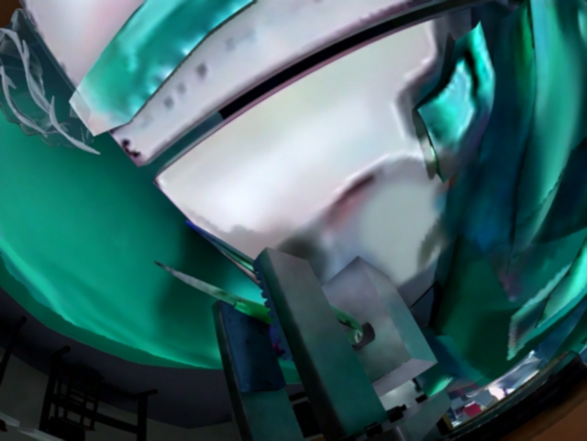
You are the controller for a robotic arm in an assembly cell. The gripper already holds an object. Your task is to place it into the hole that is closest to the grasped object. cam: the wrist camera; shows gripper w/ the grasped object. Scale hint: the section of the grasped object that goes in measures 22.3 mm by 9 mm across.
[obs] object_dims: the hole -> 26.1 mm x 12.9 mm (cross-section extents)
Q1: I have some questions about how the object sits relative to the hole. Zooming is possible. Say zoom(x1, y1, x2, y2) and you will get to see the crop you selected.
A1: zoom(320, 290, 420, 390)
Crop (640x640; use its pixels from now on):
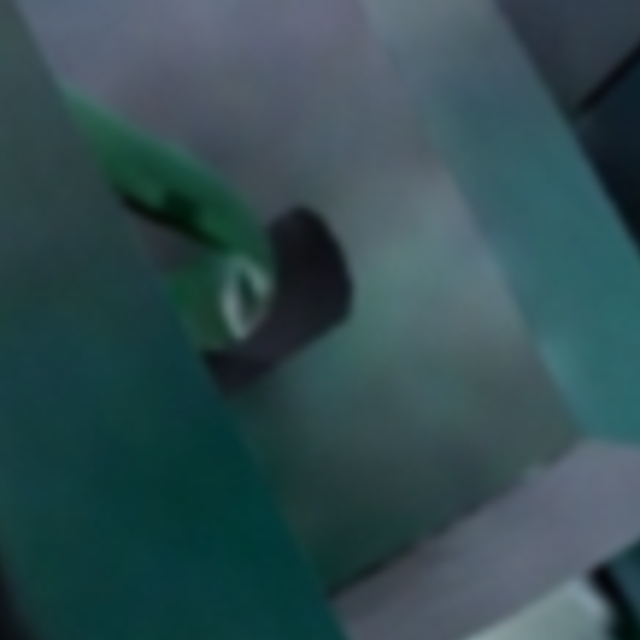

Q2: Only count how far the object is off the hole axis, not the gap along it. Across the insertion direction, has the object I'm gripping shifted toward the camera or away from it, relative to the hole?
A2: It has shifted toward the camera.

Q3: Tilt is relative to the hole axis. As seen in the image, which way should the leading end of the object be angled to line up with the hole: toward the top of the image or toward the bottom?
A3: top

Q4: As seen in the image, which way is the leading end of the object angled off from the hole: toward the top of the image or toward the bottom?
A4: bottom

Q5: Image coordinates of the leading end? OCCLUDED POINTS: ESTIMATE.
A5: (236, 298)

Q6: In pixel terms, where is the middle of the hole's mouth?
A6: (233, 322)

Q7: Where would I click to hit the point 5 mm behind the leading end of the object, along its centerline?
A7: (204, 285)

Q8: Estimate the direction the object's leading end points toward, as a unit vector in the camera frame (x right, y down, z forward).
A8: [0.72, 0.52, 0.46]

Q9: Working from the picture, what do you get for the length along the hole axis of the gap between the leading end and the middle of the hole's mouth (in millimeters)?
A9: 3.1

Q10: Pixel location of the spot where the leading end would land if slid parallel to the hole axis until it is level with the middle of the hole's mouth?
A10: (254, 304)
